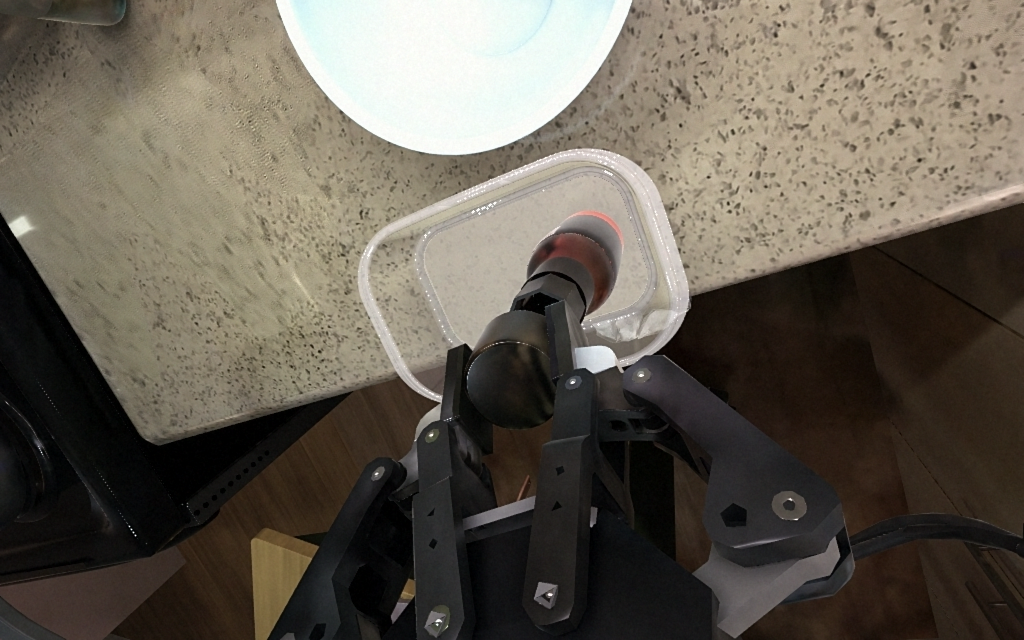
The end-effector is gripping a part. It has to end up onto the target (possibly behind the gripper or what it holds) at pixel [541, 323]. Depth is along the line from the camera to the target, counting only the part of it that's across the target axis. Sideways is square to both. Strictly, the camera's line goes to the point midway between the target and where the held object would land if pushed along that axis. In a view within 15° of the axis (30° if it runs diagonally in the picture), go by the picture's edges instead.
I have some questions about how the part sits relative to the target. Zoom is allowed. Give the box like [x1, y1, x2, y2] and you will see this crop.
[480, 260, 630, 410]
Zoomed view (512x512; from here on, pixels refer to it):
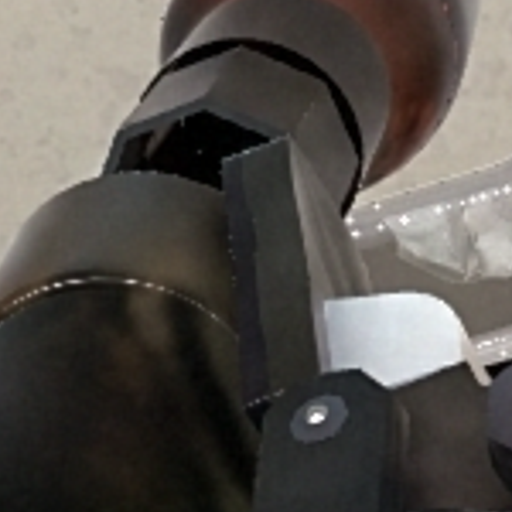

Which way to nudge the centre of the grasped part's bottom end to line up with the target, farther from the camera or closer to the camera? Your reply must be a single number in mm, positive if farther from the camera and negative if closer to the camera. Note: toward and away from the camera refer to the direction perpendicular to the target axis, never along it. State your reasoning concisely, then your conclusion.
Leading end at [147, 318], target at [208, 217]
Gap along the axis ≈ 17.8 mm
Pushed straight on, it lands at [184, 257]
Its miss has a component of 45.9 px farther from the camera
Scale that way ≈ 7.83 px/mm
Offset = 45.9 / 7.83 = 5.9 mm
Answer: -5.9
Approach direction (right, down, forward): [0.26, -0.34, 0.90]
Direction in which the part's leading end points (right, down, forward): [0.14, -0.38, 0.91]
